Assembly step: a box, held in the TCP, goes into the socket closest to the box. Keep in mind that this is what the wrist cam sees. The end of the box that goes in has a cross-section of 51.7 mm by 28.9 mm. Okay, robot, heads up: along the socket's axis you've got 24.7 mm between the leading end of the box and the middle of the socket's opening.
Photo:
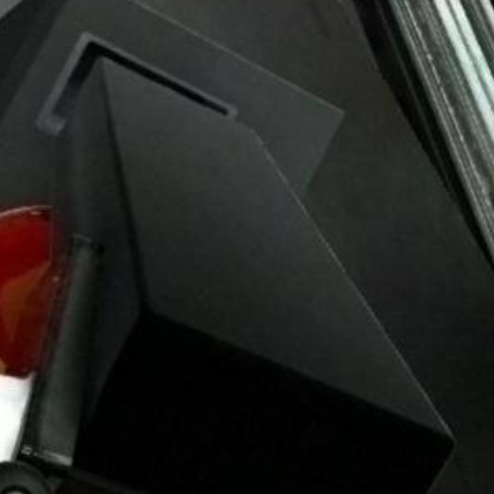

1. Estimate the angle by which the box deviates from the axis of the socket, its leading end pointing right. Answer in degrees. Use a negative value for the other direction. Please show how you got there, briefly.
Leading end at [155, 135]
50 mm back along its center line: [178, 212]
If it were straight, that would be at [203, 190]
The difference has a component of 24.6 px left
At about 4.21 px/mm, that's 24.6 / 4.21 = 5.8 mm
Its back end leans asin(5.8 / 50) = 7° that way, so its leading end points right
Answer: 7
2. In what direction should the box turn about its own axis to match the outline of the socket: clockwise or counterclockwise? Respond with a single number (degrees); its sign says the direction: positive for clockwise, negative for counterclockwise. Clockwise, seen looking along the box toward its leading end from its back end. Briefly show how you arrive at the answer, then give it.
Across its leading end, its midline runs from [75, 97] to [231, 170]
Matched to the socket, that would run from [76, 95] to [230, 172]
So it's rolled about 1° counterclockwise
Answer: 1
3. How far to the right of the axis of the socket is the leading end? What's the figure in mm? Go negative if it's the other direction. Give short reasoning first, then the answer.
Leading end at [155, 135], socket at [139, 117]
Gap along the axis ≈ 24.7 mm
Pushed straight in, it lands at [137, 115]
Its miss has a component of 1.9 px left
Scale that way ≈ 3.08 px/mm
Offset = 1.9 / 3.08 = 0.6 mm
Answer: -0.6
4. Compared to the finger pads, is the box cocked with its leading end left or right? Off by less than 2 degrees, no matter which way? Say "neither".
neither
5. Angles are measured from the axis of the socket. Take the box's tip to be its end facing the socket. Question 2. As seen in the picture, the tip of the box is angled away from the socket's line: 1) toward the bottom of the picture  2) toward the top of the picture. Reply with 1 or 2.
2
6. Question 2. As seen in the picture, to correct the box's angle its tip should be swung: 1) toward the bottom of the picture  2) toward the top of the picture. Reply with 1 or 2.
1
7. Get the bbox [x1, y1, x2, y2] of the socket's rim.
[43, 39, 229, 191]
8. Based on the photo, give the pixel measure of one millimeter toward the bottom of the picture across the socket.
3.1
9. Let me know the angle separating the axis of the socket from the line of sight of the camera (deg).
18
